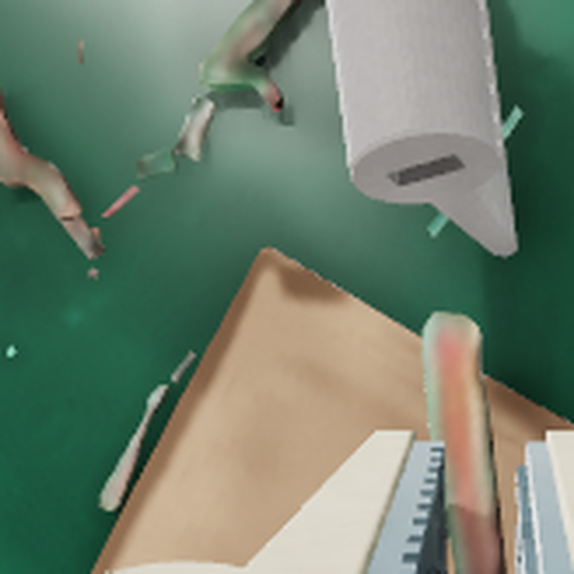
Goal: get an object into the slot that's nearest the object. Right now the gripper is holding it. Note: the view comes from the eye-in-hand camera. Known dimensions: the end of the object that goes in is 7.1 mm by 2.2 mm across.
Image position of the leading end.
(446, 314)
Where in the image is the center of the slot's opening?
(426, 171)
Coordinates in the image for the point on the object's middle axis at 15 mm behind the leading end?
(461, 434)
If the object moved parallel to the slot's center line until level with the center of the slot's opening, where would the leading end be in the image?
(425, 155)
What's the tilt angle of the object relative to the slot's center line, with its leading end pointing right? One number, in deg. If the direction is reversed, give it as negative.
0.1
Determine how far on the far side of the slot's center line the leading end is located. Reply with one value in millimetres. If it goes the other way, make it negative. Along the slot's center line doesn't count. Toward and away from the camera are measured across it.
-4
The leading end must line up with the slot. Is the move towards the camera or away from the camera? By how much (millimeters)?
4 mm away
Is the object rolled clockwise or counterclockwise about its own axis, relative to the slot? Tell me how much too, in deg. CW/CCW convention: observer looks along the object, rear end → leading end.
9.4 deg clockwise
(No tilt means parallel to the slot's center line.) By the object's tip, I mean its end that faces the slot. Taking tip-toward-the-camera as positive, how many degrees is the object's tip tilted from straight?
-14.8 degrees
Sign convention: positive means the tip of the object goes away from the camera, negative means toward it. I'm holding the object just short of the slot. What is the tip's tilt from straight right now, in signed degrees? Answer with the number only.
14.8
